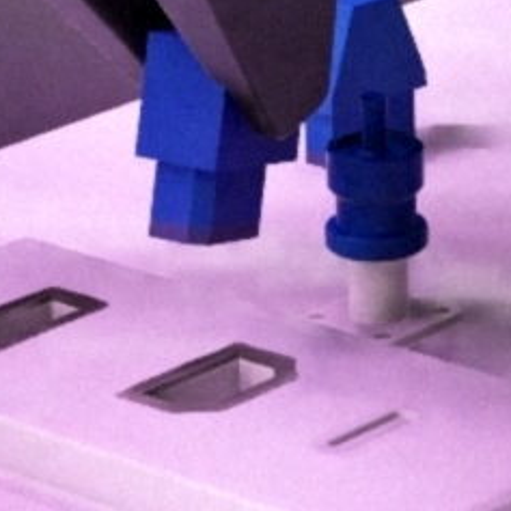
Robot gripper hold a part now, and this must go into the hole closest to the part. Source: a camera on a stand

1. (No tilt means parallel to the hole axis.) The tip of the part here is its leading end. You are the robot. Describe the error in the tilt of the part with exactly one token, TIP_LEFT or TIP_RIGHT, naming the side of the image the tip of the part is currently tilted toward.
TIP_LEFT

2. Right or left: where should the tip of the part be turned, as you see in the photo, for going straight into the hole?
right

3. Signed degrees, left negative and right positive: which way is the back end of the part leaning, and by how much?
+9°

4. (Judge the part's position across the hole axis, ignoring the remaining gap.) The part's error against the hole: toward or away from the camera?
Away

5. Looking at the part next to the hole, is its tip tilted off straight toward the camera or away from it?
Its tip is tilted off toward the camera.
